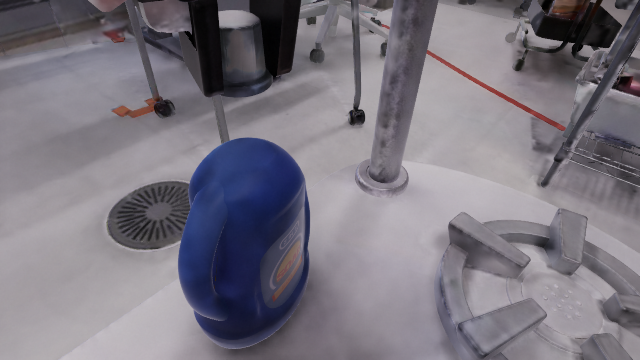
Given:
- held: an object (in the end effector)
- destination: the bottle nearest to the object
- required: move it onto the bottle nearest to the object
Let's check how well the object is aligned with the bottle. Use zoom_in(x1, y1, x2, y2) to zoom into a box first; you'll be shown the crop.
zoom_in(90, 0, 370, 280)
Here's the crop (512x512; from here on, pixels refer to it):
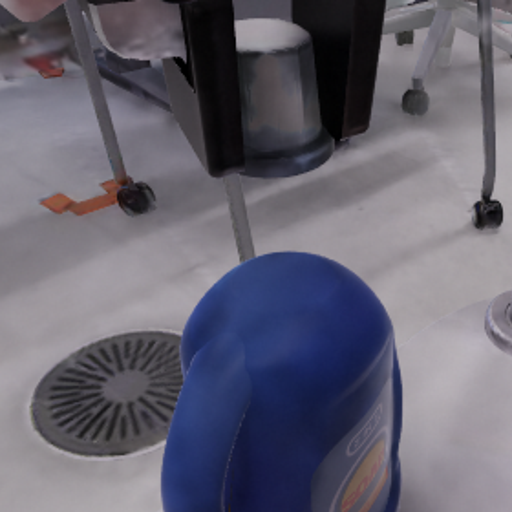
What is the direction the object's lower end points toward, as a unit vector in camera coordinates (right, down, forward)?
[-0.06, 0.74, 0.68]
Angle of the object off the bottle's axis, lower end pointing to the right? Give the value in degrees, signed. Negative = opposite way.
0
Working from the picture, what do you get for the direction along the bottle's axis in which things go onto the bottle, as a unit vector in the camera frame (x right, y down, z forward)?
[-0.05, 0.76, 0.65]
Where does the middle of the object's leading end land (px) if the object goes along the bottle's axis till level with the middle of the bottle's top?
[282, 239]
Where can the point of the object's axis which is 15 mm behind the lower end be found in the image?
[266, 80]
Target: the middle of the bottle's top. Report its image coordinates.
[282, 280]
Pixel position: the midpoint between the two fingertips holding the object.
[271, 127]
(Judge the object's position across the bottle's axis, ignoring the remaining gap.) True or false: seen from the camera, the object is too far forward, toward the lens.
False
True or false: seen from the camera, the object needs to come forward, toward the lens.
True
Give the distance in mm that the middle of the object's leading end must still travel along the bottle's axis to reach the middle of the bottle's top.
22.8 mm
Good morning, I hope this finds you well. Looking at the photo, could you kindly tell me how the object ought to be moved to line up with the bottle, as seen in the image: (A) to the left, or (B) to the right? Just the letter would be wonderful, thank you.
A
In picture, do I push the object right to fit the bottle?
No
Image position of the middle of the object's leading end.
[273, 149]
